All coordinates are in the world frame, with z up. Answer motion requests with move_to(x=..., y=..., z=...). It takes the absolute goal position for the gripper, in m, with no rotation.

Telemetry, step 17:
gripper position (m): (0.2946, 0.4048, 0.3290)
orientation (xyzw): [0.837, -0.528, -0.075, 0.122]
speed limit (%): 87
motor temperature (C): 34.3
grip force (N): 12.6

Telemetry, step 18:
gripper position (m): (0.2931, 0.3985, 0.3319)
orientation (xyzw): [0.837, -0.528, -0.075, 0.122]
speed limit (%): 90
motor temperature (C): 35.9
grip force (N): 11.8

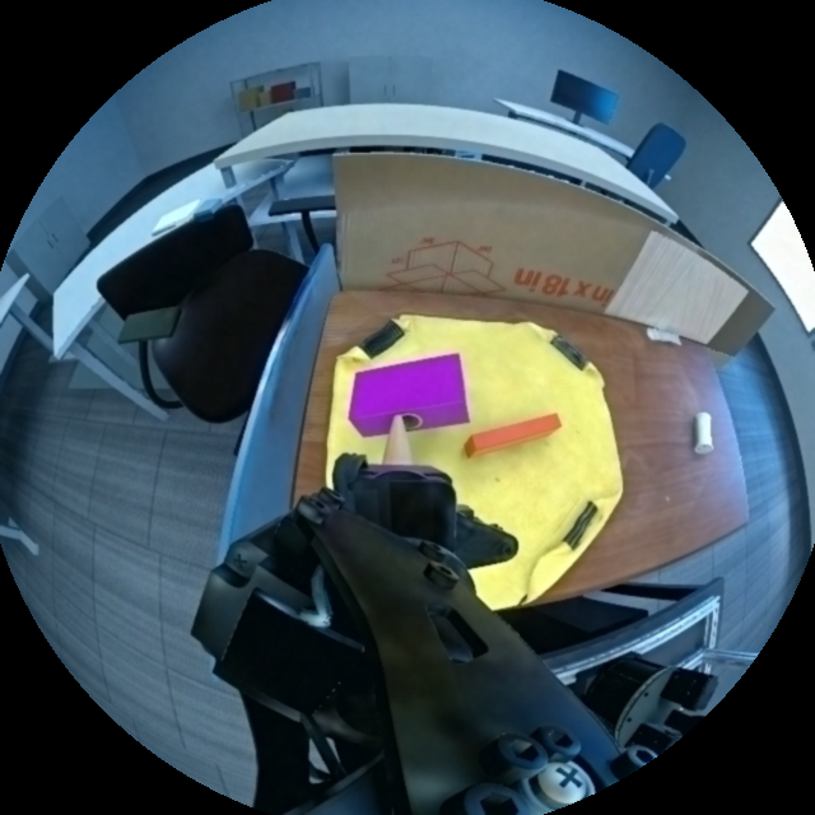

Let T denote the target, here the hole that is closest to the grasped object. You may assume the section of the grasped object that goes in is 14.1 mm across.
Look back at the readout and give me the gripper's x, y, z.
(0.2931, 0.3985, 0.3319)

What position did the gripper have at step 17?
(0.2946, 0.4048, 0.3290)

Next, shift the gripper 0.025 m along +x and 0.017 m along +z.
move_to(x=0.3181, y=0.3985, z=0.3489)
